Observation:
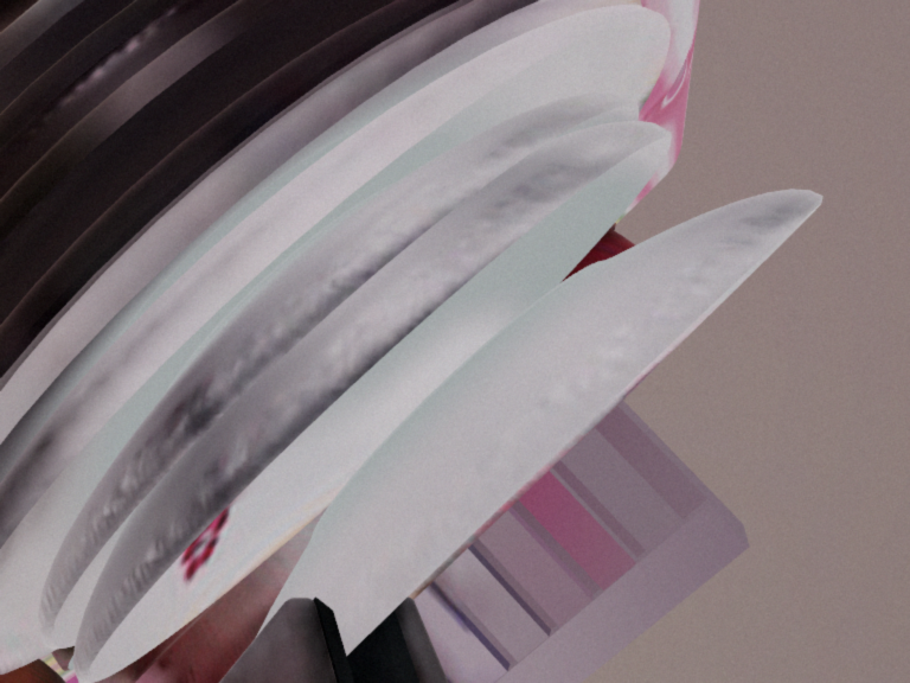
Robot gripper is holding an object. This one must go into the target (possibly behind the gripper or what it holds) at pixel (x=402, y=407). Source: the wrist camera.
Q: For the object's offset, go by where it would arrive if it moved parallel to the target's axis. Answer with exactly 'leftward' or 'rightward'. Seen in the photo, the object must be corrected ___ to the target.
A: leftward
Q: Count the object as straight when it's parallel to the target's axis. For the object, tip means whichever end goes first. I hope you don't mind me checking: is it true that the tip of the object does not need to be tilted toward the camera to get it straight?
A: No
